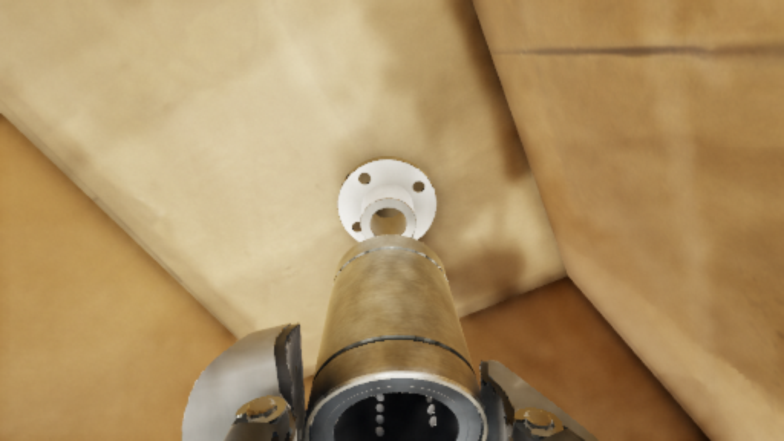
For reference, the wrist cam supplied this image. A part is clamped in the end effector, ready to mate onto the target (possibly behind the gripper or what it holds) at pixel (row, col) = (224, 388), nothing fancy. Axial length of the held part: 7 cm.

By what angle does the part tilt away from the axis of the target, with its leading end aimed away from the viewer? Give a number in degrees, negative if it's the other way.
+0.4
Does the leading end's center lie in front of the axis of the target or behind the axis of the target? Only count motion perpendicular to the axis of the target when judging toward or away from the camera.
behind
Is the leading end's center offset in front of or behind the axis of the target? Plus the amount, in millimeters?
behind, 18 mm
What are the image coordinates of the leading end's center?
[389, 282]
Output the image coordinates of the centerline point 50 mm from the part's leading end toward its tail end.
[394, 375]
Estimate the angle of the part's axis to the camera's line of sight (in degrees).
37.0°
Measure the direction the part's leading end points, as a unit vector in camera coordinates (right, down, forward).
[-0.03, -0.45, 0.89]
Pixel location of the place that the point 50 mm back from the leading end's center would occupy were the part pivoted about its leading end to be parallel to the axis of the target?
[394, 375]
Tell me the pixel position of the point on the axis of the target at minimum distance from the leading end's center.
[389, 249]
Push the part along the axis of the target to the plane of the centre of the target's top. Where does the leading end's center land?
[388, 254]
